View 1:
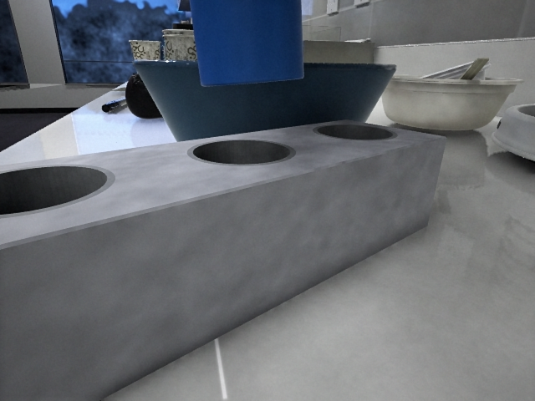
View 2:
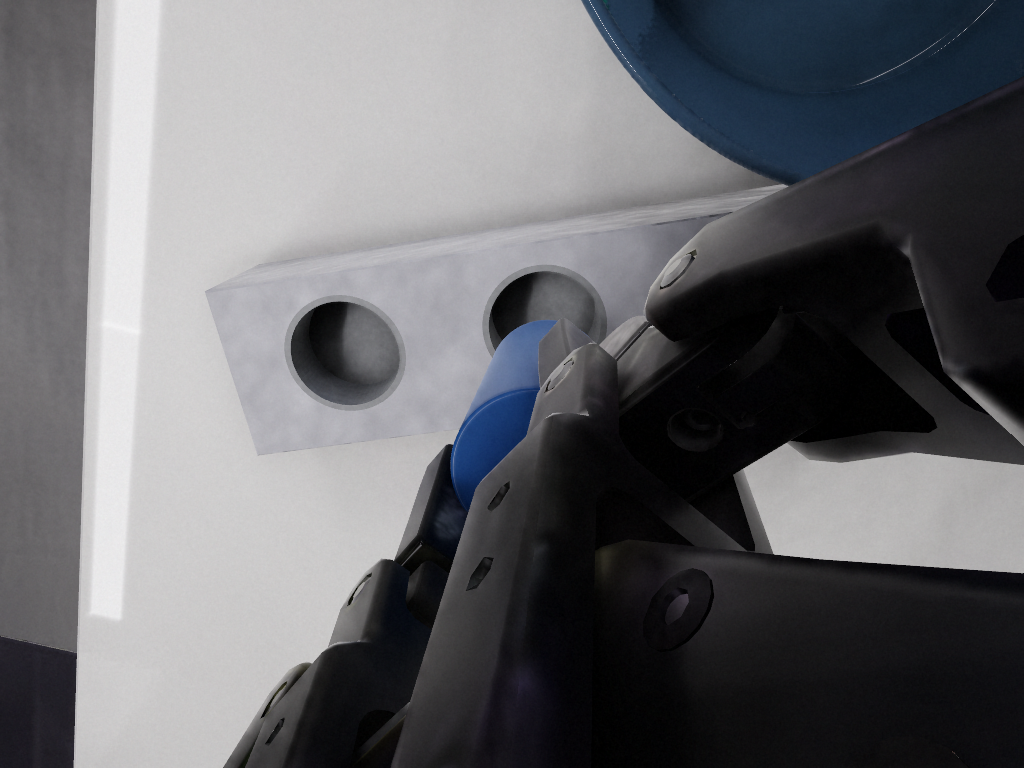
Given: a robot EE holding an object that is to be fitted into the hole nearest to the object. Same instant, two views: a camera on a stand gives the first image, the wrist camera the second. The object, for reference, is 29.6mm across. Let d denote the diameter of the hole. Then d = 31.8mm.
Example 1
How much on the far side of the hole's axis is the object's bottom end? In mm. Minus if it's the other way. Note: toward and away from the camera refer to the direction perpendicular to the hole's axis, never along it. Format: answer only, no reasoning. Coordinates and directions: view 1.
-6.0
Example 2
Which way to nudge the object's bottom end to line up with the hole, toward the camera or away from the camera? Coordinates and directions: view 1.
Away
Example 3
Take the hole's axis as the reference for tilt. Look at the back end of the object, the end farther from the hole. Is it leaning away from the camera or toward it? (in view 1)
Away
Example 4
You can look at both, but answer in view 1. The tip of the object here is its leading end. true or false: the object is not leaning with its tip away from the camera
true
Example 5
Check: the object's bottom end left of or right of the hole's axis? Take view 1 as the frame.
Right
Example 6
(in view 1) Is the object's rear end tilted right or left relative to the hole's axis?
Left
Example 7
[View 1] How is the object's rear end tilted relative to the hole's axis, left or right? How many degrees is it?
Left, 5°
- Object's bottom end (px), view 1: (252, 82)
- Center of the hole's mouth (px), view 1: (242, 150)
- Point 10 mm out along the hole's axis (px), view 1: (241, 119)
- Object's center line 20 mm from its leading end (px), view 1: (245, 3)
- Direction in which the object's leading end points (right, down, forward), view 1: [0.08, 0.93, 0.35]
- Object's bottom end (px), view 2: (547, 375)
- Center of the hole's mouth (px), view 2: (544, 326)
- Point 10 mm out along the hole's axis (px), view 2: (545, 337)
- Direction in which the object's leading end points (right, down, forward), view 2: [0.08, -0.28, 0.96]
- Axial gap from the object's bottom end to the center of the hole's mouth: 21.7 mm
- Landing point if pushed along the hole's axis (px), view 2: (545, 349)
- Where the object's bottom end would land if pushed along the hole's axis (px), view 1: (252, 155)
